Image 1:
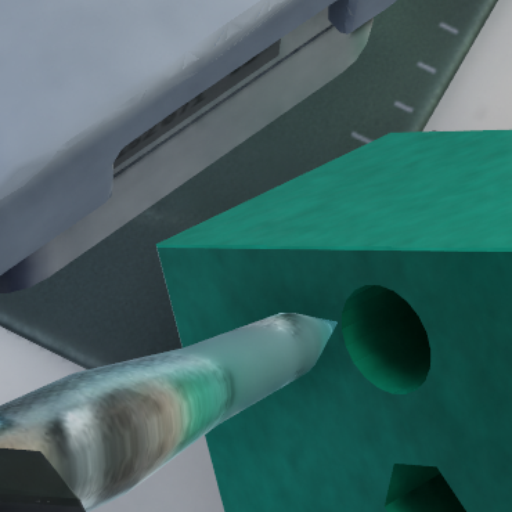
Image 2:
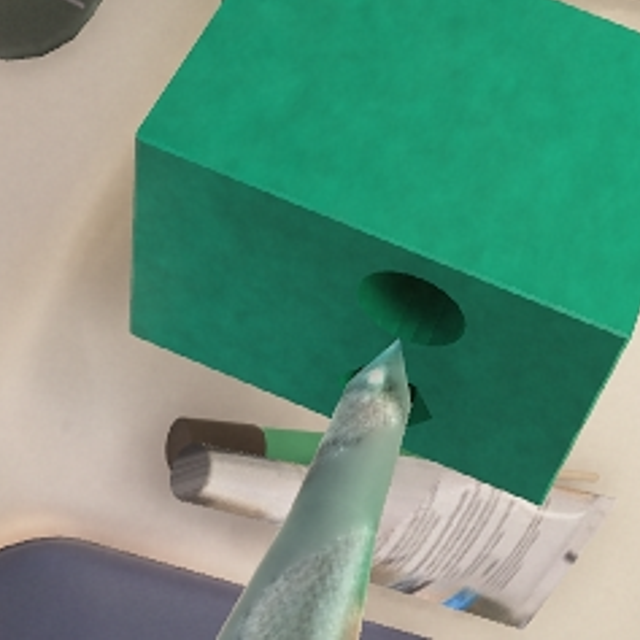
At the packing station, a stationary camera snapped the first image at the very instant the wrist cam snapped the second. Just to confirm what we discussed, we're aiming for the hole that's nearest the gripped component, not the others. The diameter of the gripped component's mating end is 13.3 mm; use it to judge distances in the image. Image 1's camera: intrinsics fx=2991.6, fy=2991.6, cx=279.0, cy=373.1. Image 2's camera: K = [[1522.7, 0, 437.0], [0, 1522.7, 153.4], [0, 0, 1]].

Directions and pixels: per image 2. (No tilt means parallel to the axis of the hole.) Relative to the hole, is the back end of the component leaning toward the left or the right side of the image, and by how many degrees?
Toward the right side, 4 degrees
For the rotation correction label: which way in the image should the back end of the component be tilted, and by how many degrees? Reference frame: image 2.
Left, 4°
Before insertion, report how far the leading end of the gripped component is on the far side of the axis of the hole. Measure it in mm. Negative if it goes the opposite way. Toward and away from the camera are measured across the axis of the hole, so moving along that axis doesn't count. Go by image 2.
-5.4
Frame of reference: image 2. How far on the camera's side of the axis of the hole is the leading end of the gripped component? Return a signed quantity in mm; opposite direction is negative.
5.4
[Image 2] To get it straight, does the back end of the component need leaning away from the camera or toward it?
Away from the camera
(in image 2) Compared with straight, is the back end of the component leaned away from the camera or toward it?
Toward the camera
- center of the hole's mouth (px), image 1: (385, 339)
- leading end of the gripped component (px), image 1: (337, 322)
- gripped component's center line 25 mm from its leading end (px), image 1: (206, 383)
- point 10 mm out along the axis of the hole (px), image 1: (333, 368)
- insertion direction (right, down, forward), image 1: [0.67, -0.36, 0.65]
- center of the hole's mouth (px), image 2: (410, 309)
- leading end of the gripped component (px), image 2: (399, 338)
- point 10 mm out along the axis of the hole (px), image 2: (382, 371)
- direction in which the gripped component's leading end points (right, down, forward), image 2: [0.26, -0.69, 0.68]
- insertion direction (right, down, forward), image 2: [0.34, -0.70, 0.62]
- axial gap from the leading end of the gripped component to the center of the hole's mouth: 7.9 mm
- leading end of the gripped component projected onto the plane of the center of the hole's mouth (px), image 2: (421, 288)
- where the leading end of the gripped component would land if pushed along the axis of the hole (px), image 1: (379, 300)
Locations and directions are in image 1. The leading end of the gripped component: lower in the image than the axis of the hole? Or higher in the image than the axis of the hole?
higher
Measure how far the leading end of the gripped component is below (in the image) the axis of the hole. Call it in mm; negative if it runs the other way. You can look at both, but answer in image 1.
-4.8
